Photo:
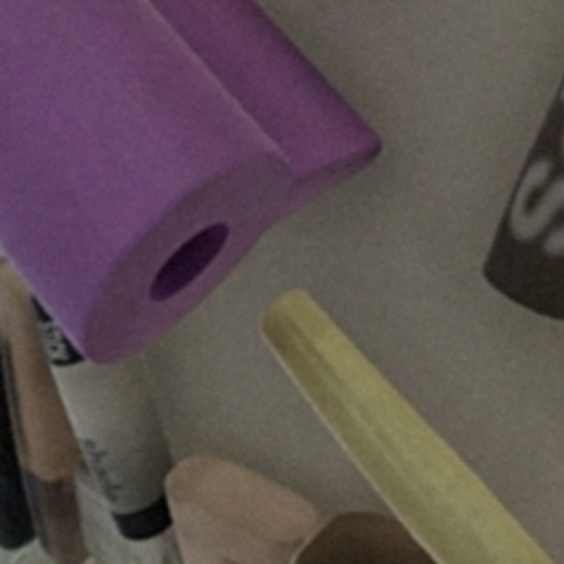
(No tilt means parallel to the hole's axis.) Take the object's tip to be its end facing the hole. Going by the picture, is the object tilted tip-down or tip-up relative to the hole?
tip-up
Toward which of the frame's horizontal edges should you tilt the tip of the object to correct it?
Toward the bottom edge
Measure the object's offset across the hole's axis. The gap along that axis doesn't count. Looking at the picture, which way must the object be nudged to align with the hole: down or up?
Down
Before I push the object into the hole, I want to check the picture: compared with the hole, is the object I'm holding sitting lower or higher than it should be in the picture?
higher
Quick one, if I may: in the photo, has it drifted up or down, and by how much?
Up, 4.3 mm
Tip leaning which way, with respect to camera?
Away from the camera.
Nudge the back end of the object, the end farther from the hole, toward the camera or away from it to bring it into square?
Away from it
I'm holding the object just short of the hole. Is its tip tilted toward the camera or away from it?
Away from the camera.
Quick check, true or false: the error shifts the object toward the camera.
False
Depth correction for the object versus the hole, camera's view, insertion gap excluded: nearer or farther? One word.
nearer
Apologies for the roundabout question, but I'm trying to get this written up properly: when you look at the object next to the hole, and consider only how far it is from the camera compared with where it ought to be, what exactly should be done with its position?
Move it closer to the camera
